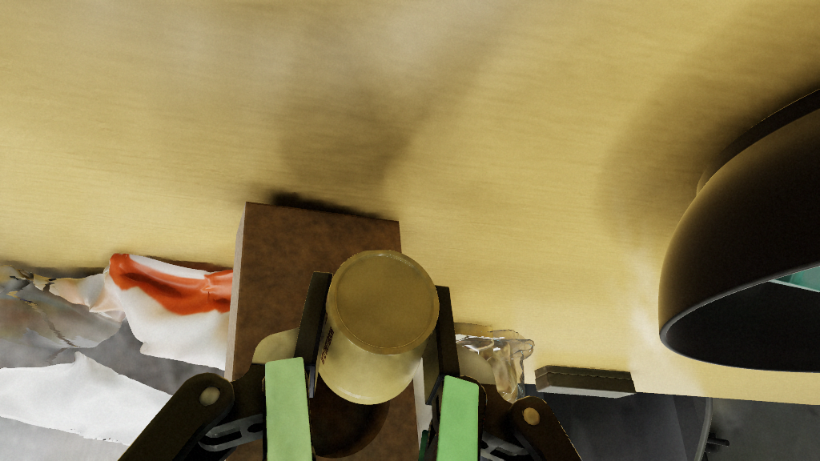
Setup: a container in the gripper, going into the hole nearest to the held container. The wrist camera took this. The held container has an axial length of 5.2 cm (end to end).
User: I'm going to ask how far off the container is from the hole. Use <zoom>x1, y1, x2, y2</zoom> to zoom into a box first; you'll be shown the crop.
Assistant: <zoom>260, 151, 570, 461</zoom>
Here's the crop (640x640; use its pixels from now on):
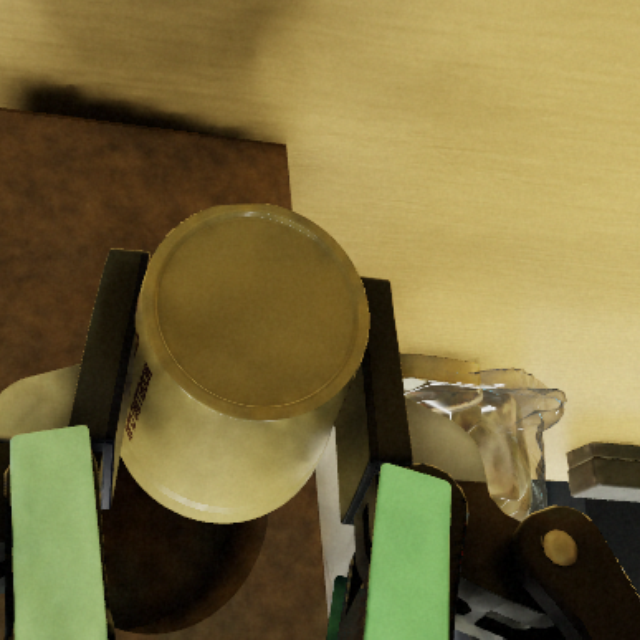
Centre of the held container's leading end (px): (221, 403)
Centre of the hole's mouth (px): (160, 492)
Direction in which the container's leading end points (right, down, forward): [-0.20, 0.56, 0.81]
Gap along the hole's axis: 17.4 mm
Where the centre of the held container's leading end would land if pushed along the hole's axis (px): (193, 416)
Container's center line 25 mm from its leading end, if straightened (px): (271, 380)
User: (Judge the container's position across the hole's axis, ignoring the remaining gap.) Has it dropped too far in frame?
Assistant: No
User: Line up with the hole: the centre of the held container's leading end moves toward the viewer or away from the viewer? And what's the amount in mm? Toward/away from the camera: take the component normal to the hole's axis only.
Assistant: 12.0 mm toward
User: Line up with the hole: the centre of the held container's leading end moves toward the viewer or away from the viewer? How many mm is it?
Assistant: 12.0 mm toward
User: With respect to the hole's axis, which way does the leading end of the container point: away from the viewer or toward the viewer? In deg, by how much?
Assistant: 11° away
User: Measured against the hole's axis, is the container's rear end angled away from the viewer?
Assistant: No
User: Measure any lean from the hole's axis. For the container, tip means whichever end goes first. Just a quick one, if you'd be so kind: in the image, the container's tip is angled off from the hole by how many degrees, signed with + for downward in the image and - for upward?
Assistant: +13°
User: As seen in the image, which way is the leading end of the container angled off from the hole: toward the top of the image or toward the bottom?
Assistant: bottom
